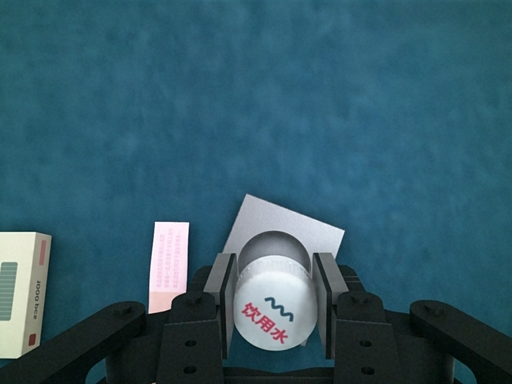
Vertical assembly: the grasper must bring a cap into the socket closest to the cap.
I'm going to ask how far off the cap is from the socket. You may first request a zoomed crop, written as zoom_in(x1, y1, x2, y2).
zoom_in(160, 154, 390, 384)
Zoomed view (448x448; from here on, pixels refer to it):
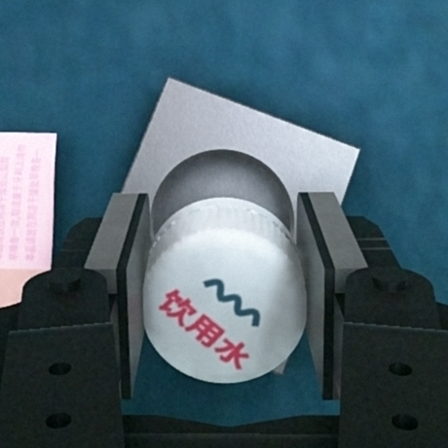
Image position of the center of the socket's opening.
[222, 221]
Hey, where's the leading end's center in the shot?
[223, 270]
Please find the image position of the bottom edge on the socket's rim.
[222, 296]
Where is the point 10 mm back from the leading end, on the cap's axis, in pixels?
[223, 293]
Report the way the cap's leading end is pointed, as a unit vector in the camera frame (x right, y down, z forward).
[0.04, -0.21, 0.98]
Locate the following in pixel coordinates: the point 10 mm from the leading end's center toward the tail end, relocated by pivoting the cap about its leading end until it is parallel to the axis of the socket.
[224, 271]
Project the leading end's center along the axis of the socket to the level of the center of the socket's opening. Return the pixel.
[222, 268]
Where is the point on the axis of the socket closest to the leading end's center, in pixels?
[223, 217]
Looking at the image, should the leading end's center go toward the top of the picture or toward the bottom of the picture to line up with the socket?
up
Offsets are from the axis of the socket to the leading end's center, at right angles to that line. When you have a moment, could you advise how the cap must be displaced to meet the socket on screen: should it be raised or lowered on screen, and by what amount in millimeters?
Raised, 10.3 mm
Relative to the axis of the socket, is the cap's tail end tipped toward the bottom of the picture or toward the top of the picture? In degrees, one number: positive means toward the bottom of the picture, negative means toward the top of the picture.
24
